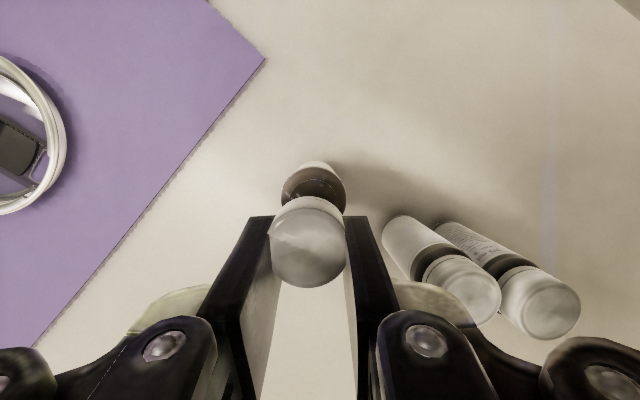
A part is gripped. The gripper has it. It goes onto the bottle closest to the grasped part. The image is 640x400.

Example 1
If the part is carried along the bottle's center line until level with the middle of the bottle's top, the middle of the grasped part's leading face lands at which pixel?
(310, 221)
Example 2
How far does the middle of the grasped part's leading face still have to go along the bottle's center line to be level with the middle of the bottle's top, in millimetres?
Unclear when looking along the axis: roughly 9 to 20 mm. A side view would settle it.
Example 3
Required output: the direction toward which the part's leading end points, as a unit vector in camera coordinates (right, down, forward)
[0.01, -0.22, 0.98]
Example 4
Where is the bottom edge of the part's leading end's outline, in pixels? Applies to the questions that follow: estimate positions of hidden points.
(309, 266)
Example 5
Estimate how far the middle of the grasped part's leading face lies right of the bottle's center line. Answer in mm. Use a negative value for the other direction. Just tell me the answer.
-1.0
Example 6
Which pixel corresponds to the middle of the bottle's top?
(313, 205)
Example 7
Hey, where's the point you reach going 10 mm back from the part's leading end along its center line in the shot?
(307, 245)
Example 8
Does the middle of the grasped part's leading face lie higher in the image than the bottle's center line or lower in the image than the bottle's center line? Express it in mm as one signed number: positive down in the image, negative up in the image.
+5.6
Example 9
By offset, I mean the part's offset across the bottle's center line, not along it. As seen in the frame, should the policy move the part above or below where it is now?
Above
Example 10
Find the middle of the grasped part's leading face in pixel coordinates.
(309, 232)
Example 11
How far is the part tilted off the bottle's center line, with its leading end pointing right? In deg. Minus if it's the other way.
+1
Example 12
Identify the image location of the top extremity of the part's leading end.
(309, 195)
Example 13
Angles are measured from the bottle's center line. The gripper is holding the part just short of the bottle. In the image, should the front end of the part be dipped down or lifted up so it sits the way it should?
down
